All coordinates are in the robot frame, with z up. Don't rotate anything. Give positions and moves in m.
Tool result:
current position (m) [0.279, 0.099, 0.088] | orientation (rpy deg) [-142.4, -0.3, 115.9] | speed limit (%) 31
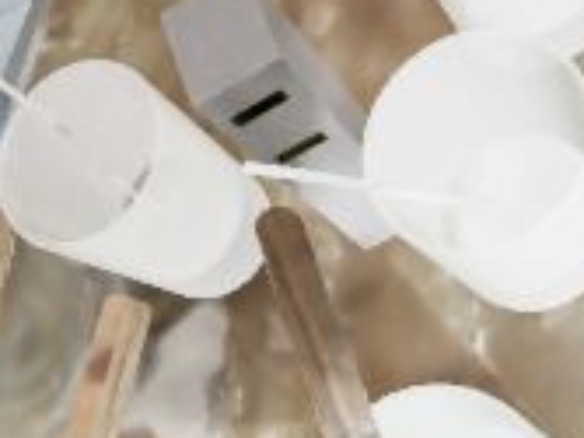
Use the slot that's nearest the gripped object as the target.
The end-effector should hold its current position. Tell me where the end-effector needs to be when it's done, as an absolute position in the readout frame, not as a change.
[0.279, 0.099, 0.088]
